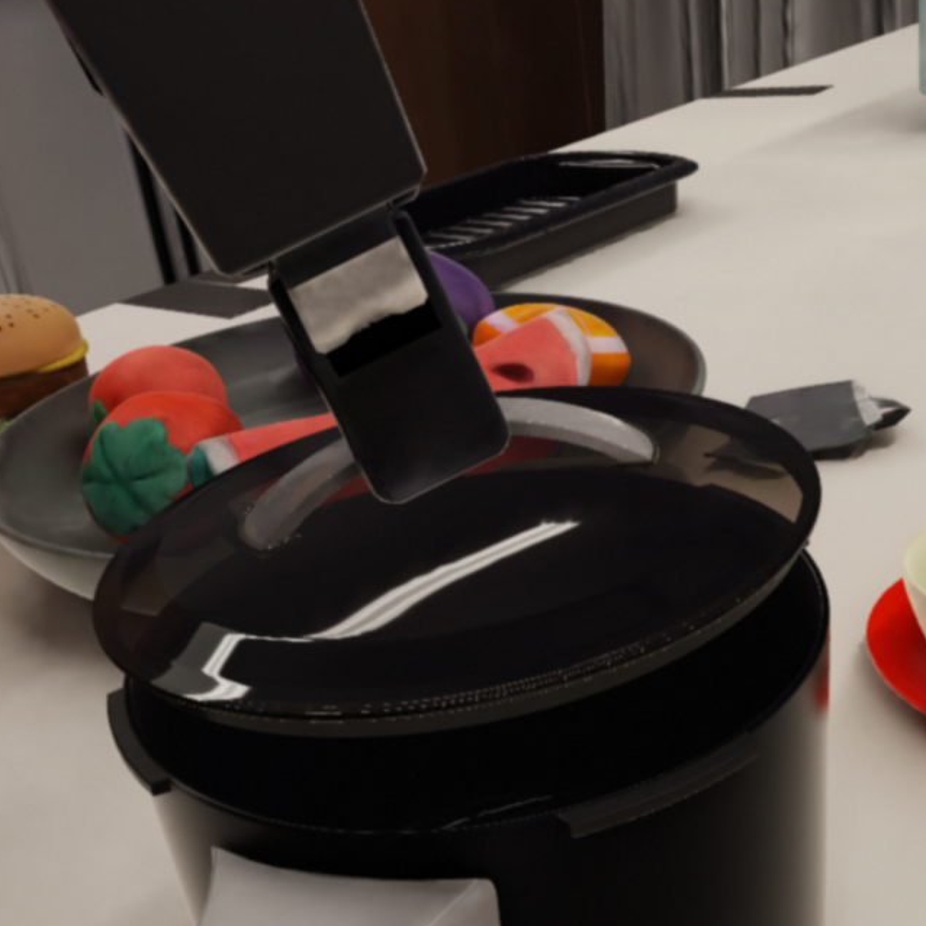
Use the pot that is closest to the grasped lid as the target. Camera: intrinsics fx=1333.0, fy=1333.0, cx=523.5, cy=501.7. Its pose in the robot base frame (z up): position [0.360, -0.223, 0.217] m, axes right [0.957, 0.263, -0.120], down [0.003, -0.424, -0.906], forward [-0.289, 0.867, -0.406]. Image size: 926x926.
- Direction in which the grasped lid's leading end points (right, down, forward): [0.16, 0.90, 0.40]
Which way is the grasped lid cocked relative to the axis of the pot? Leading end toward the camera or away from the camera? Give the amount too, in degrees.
Toward, 1°
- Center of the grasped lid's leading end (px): (460, 540)
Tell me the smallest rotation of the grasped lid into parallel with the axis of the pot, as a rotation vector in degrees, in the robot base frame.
[0, 2, 0]
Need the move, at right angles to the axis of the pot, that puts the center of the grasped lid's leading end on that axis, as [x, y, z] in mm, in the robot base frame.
[0.1, 0.7, 0.0]
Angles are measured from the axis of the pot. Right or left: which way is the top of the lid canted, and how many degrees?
Left, 2 degrees
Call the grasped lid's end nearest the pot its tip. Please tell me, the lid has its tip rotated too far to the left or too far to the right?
Too far to the right.
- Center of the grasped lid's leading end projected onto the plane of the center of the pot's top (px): (471, 610)
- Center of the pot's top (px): (472, 608)
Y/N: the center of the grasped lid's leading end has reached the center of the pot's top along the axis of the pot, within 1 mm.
No
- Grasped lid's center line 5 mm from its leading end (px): (454, 511)
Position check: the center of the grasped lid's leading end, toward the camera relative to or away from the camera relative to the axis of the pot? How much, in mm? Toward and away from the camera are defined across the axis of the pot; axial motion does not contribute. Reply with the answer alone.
Toward, 0.6 mm
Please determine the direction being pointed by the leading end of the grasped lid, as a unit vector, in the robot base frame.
[0.04, 0.00, -1.00]
